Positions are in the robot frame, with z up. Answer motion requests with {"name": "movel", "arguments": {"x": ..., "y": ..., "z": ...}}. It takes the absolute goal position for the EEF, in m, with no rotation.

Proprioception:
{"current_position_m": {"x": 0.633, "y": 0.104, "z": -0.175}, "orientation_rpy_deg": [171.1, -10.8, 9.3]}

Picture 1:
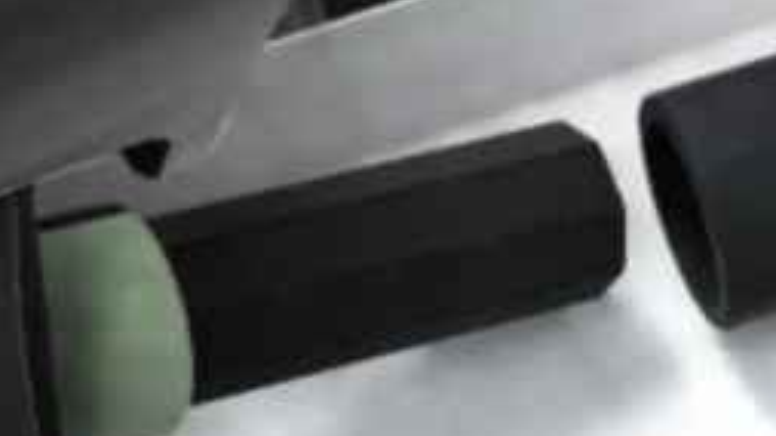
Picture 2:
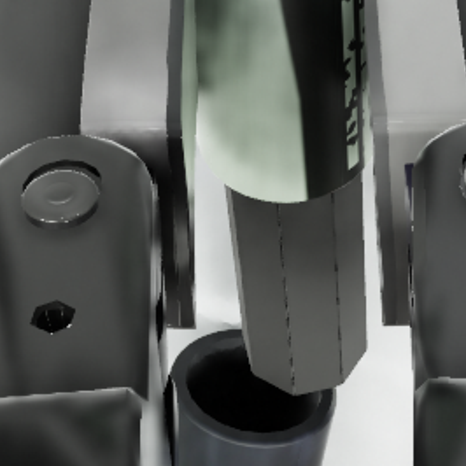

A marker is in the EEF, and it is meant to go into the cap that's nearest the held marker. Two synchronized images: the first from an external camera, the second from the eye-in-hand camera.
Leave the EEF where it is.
{"name": "movel", "arguments": {"x": 0.633, "y": 0.104, "z": -0.175}}

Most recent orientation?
[171.1, -10.8, 9.3]
